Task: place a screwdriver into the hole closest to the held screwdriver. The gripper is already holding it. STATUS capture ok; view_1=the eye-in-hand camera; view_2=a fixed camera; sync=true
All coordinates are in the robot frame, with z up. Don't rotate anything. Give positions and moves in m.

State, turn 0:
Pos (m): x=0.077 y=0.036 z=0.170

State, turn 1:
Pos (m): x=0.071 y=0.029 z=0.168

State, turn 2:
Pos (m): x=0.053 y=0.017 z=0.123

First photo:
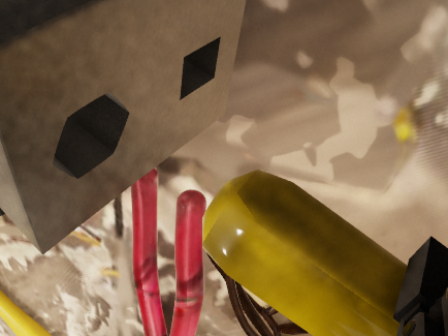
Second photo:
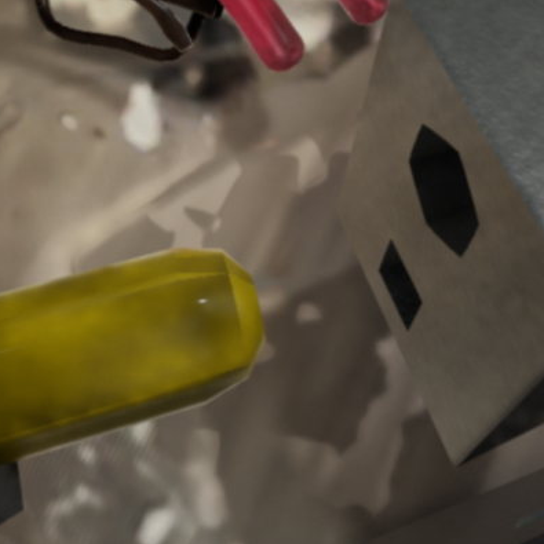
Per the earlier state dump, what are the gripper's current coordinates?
x=0.053 y=0.017 z=0.123

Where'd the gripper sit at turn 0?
x=0.077 y=0.036 z=0.170

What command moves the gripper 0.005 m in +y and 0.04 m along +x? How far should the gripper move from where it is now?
x=0.040 y=0.005 z=0.000
